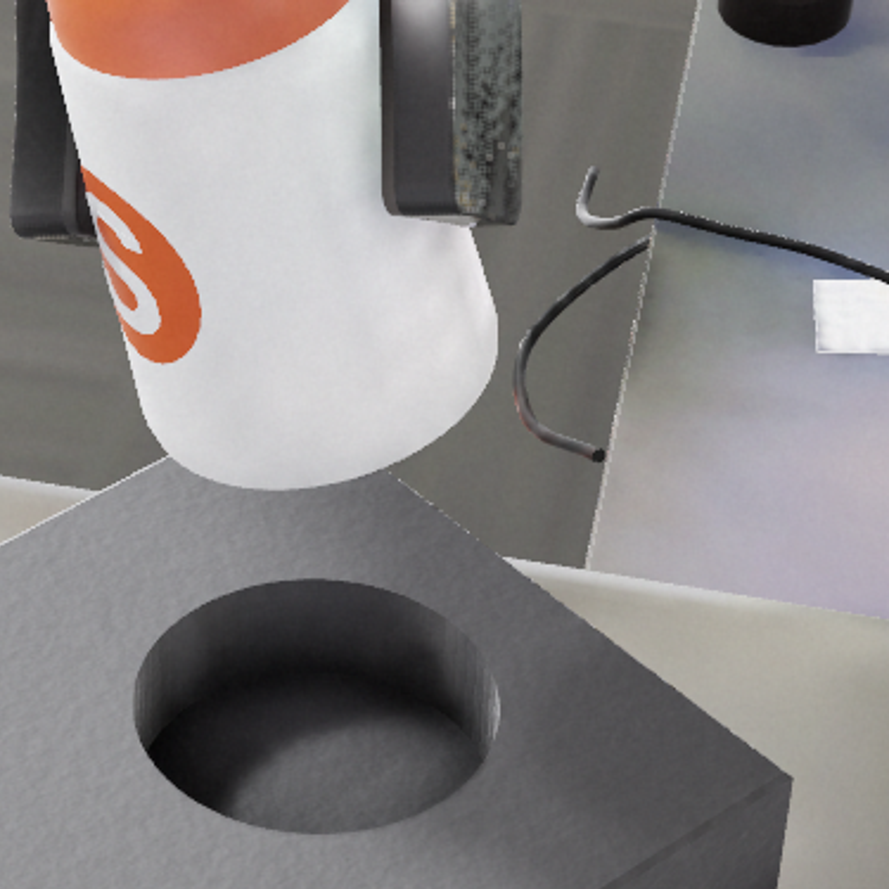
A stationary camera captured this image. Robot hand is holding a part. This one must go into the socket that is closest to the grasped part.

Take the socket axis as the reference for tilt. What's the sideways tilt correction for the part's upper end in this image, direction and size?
Right, 14°

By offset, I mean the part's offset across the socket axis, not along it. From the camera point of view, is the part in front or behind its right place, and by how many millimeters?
Behind, 15.2 mm

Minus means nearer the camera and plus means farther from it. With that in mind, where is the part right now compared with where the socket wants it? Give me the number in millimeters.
+15.2 mm

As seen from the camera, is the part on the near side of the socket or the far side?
far
